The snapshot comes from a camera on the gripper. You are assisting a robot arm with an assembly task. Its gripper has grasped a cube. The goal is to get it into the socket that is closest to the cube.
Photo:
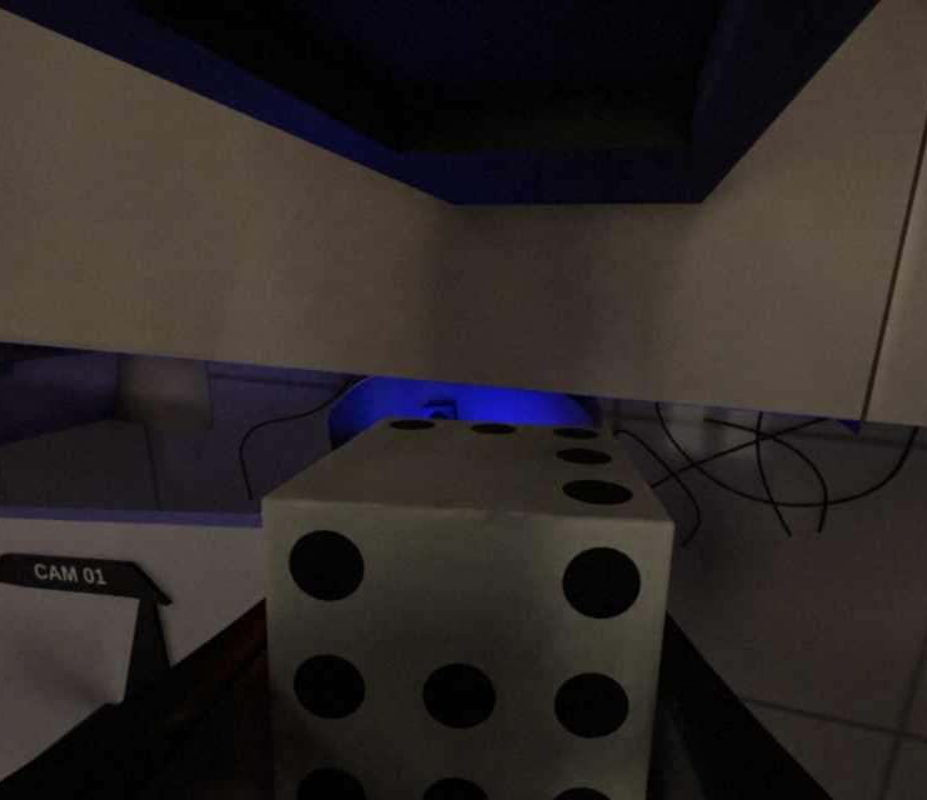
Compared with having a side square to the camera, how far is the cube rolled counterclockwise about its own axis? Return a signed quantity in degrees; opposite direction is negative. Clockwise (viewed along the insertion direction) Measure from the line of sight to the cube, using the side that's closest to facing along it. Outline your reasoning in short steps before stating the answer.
Across its leading end, its midline runs from x=340, y=442 to x=633, y=458
Square to the camera, that would run from x=335, y=446 to x=630, y=455
So it's rolled about 5° counterclockwise
=> 5
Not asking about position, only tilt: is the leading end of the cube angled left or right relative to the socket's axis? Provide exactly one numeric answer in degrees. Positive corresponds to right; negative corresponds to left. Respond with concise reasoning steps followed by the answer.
Leading end at x=485, y=450
50 mm back along its center line: x=477, y=677
If it were straight, that would be at x=482, y=664
The difference has a component of 4.5 px left
At about 4.62 px/mm, that's 4.5 / 4.62 = 1.0 mm
Its rear end leans asin(1.0 / 50) = 1° that way, so its leading end points right
=> 1
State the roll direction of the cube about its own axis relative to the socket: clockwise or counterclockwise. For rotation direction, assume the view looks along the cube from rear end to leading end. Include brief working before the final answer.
Across its leading end, its midline runs from x=340, y=442 to x=633, y=458
Matched to the socket, that would run from x=353, y=436 to x=637, y=467
So it's rolled about 11° clockwise
=> clockwise
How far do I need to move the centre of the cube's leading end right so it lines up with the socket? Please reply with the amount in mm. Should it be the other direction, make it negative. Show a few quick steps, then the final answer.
Leading end at x=485, y=450, socket at x=494, y=96
Gap along the axis ≈ 59.8 mm
Pushed straight in, it lands at x=490, y=109
Its miss has a component of 3.3 px left
Scale that way ≈ 6.28 px/mm
Offset = 3.3 / 6.28 = 0.5 mm
=> 0.5
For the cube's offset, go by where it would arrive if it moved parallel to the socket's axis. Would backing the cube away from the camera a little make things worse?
Yes
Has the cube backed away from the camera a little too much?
Yes
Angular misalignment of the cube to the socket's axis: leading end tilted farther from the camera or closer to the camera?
farther
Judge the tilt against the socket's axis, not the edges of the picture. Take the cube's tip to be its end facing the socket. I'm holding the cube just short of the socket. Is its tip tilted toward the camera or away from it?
Away from the camera.
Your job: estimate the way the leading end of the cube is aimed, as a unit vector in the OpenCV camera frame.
[0.04, -0.98, -0.17]
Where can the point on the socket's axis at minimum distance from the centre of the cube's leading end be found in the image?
x=488, y=461
